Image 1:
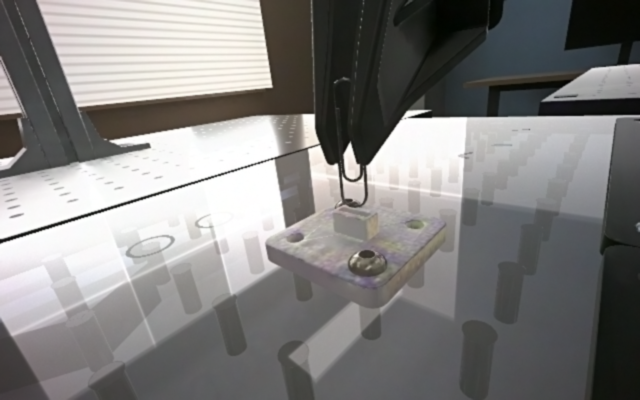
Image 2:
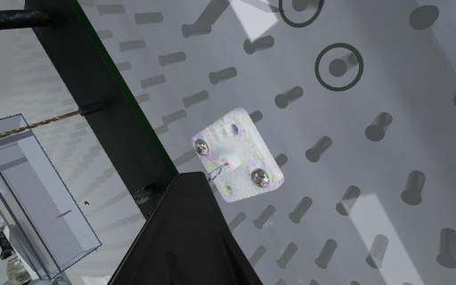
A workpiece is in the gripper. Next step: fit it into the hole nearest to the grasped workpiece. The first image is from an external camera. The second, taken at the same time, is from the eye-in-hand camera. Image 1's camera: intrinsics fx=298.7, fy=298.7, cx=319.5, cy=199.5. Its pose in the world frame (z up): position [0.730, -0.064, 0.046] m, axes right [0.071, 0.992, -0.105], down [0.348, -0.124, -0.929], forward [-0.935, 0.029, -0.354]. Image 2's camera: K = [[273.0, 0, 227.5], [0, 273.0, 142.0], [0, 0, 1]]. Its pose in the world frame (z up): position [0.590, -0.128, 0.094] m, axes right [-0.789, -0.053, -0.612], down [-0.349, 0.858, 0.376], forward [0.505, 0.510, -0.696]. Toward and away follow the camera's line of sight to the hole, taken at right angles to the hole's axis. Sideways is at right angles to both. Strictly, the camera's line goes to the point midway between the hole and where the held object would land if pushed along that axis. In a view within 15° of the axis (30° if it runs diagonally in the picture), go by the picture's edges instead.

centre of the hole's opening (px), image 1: (354, 211)
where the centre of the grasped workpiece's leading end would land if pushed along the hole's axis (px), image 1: (355, 210)
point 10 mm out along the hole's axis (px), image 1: (351, 178)
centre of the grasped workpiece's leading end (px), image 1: (355, 208)
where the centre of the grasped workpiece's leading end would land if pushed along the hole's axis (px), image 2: (222, 168)
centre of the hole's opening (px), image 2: (222, 167)
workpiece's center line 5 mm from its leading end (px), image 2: (214, 174)
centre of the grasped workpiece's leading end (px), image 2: (221, 169)
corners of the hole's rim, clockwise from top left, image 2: (214, 167), (227, 162), (229, 166), (217, 171)
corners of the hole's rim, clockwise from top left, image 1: (338, 209), (343, 207), (370, 213), (366, 216)
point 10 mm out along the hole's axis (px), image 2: (207, 177)
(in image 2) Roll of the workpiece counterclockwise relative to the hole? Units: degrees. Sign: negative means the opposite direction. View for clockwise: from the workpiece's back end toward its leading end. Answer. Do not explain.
30
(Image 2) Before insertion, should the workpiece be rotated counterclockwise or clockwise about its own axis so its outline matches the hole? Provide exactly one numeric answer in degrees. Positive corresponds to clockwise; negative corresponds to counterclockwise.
30
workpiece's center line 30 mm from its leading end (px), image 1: (346, 98)
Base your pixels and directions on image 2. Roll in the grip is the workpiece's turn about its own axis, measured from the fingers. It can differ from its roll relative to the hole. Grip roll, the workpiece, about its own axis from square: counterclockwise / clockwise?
counterclockwise
